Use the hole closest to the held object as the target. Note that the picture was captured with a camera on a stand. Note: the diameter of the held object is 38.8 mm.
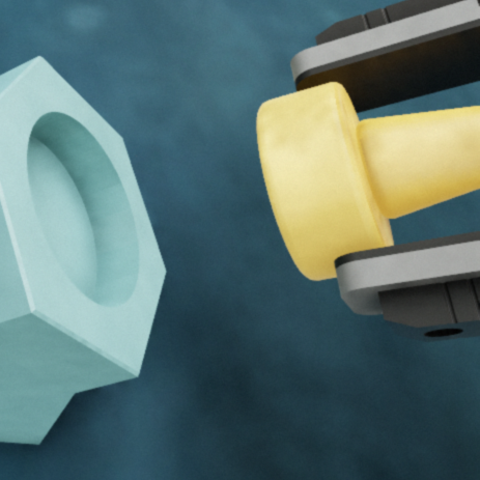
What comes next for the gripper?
Tilt the held object's rear end 6.1° up in the image, pivoting on its leading end. Shift the held object 11 mm up in the image and 23 mm closer to the camera. Then push it straight in.
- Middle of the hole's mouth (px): [88, 205]
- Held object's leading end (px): [285, 190]
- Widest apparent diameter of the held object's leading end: 184 px
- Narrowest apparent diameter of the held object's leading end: 36 px
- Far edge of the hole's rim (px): [126, 194]
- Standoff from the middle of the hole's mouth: 34 mm
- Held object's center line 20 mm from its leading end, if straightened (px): [379, 157]
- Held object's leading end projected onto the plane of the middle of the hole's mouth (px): [146, 238]
